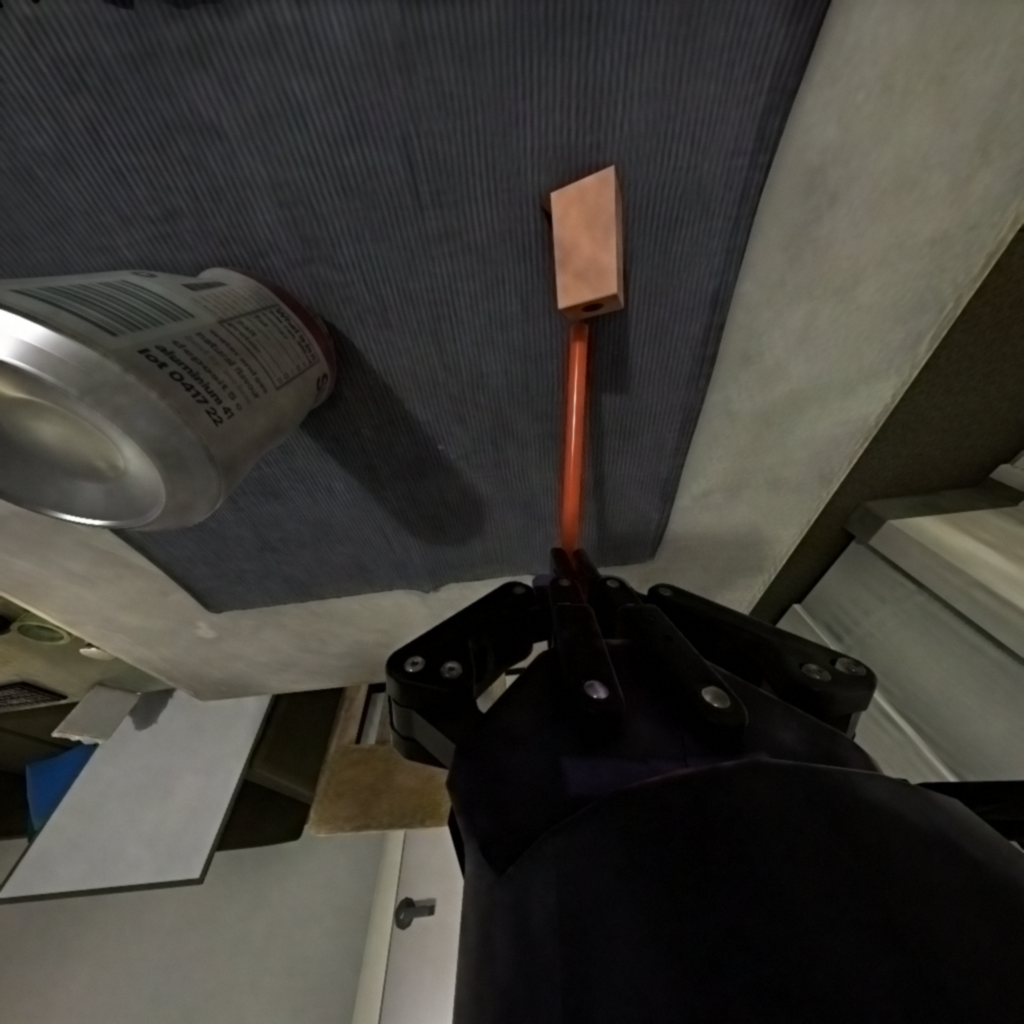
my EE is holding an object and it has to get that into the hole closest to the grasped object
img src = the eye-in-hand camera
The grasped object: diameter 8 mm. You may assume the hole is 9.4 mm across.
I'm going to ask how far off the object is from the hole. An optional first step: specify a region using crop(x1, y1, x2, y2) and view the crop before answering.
crop(530, 290, 630, 390)
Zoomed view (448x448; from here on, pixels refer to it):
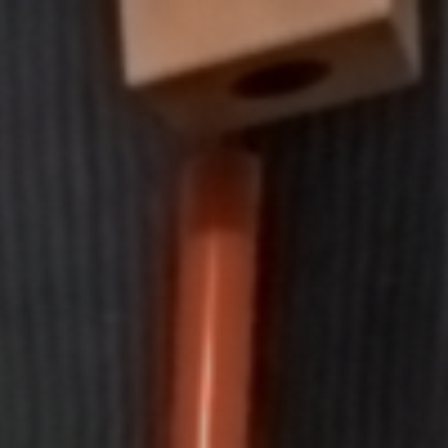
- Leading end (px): (221, 166)
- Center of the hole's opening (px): (279, 80)
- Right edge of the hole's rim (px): (332, 69)
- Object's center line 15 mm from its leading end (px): (214, 312)
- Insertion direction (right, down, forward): [-0.11, -0.96, -0.26]
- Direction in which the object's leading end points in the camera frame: [0.03, -0.99, -0.12]
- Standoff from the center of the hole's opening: 1.3 mm
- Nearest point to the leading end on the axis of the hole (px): (280, 96)
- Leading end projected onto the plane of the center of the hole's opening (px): (220, 152)
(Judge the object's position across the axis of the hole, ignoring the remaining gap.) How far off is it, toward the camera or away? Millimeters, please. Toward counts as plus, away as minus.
-20.4 mm
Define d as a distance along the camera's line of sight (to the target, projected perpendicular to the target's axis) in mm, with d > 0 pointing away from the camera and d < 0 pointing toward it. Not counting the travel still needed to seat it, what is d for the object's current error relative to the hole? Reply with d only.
20.4
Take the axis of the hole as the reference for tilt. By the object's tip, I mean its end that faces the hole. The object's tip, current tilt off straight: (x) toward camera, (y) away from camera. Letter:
y
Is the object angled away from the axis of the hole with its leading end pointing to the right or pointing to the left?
Right
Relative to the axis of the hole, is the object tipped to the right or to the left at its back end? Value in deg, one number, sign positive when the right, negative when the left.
-6
